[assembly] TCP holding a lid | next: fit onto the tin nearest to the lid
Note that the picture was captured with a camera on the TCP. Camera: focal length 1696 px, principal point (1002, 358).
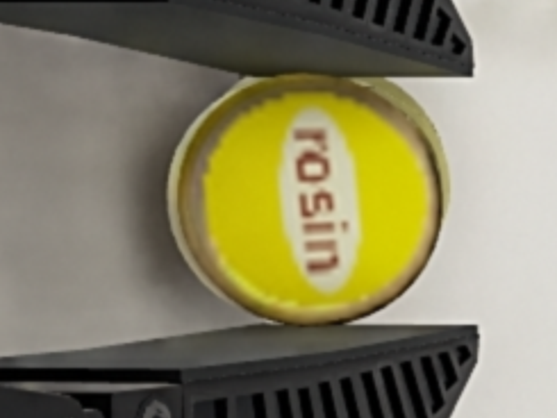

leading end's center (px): (302, 201)
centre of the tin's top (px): (344, 189)
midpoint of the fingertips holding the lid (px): (365, 201)
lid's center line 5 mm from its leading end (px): (312, 201)
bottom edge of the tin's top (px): (357, 292)
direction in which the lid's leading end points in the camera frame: [-0.57, -0.06, 0.82]
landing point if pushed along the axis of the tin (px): (292, 194)
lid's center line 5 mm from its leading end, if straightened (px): (313, 209)
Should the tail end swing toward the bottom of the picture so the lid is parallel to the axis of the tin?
yes
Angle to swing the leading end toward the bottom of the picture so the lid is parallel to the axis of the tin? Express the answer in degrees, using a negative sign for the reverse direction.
-11
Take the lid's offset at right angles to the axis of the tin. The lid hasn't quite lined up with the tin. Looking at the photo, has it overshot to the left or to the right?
It has overshot to the left.
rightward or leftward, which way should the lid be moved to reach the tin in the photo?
rightward
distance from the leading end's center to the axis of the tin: 6.2 mm
